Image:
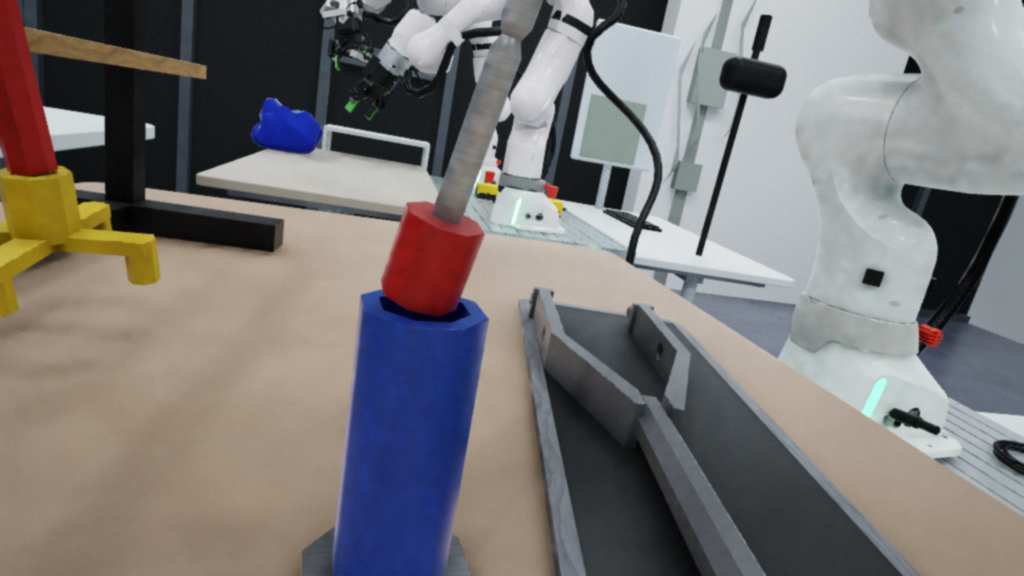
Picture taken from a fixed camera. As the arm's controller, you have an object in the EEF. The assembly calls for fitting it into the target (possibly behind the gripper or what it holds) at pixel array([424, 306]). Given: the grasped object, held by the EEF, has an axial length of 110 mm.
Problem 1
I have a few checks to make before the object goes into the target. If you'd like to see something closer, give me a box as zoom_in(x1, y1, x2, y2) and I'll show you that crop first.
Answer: zoom_in(260, 0, 620, 360)
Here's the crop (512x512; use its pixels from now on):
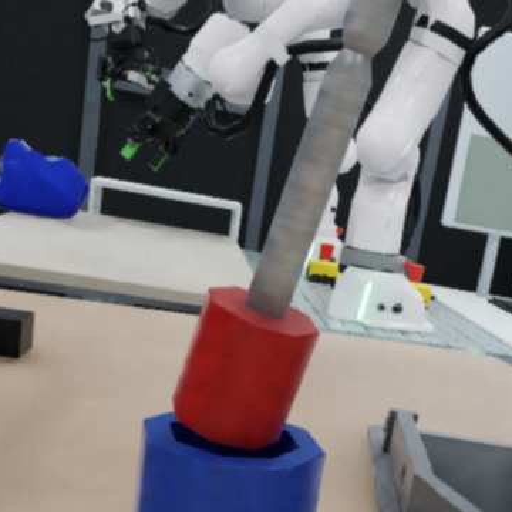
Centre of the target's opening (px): x=234, y=435
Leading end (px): x=224, y=421
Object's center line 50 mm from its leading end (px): x=328, y=134
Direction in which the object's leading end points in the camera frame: [-0.37, 0.87, 0.34]
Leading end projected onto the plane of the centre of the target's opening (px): x=222, y=436
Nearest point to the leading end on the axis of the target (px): x=236, y=420
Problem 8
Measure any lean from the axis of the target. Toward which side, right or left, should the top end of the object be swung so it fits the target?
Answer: left
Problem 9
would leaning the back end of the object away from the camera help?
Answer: yes
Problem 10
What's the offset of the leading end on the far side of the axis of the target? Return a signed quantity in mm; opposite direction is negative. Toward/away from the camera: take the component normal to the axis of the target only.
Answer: -1.6
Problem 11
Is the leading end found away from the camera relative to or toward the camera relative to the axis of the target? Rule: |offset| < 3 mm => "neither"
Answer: neither
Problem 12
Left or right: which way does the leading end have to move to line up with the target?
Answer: Right
